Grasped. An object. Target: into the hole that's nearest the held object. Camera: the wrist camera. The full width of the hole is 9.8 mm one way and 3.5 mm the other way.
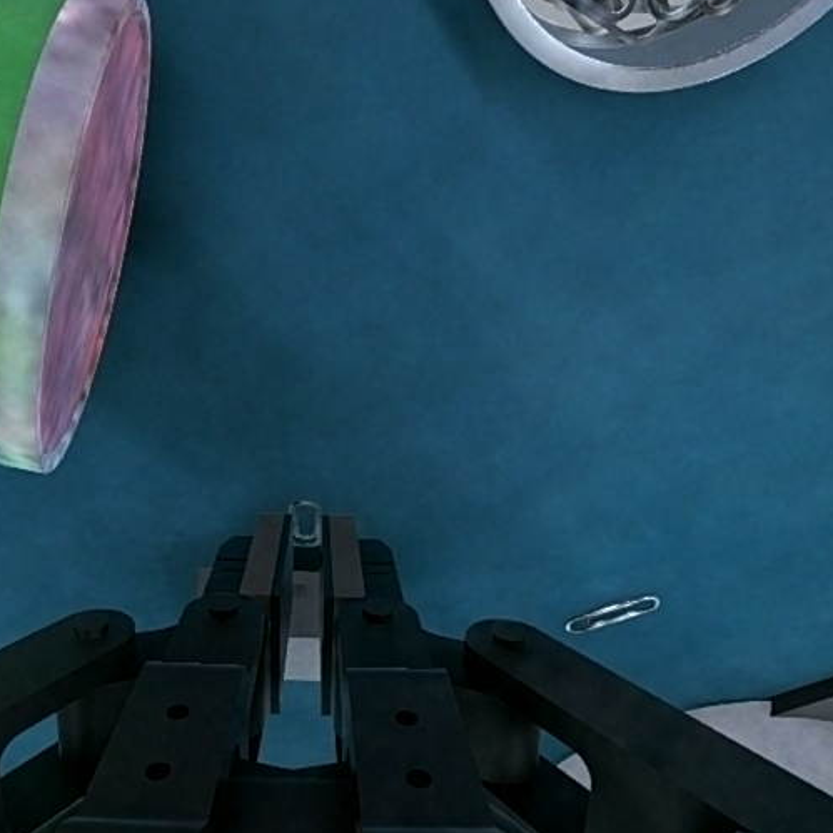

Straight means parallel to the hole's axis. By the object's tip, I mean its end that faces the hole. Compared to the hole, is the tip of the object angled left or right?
Right.
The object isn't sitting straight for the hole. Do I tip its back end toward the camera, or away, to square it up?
Away
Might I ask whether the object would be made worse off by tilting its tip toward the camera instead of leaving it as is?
No
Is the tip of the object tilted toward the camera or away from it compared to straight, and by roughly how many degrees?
Away from the camera, 12°
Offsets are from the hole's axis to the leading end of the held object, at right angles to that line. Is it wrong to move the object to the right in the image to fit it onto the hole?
Yes
